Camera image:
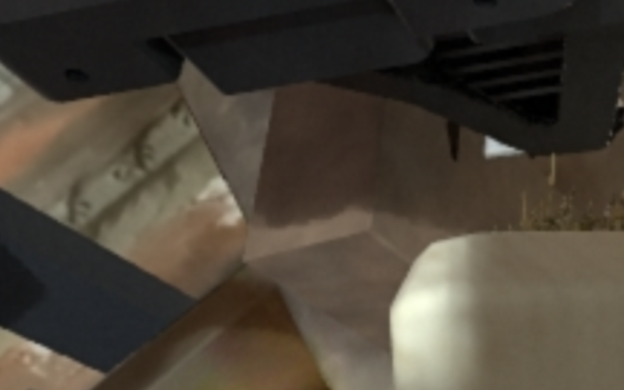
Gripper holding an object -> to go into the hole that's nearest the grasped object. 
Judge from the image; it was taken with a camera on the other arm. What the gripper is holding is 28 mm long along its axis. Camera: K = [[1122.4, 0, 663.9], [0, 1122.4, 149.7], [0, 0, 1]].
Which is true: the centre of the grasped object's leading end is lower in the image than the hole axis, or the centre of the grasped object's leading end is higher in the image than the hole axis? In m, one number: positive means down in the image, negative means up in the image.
0.004

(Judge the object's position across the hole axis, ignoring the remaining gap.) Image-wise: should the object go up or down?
Up

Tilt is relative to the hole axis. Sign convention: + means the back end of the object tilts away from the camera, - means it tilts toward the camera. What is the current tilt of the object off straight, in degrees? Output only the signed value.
+5

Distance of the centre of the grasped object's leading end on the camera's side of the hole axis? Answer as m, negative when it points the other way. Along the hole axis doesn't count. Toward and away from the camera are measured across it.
0.008

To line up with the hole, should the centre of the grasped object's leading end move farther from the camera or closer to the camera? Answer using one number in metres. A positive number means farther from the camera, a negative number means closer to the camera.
0.008
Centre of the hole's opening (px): (453, 127)
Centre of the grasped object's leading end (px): (486, 138)
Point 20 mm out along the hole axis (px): (541, 103)
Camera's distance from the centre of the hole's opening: 23.1 cm
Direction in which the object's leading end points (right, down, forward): [-0.96, 0.19, 0.20]
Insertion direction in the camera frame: [-0.93, 0.23, 0.29]
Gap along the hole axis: 0.010 m
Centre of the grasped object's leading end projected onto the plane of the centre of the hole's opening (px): (439, 150)
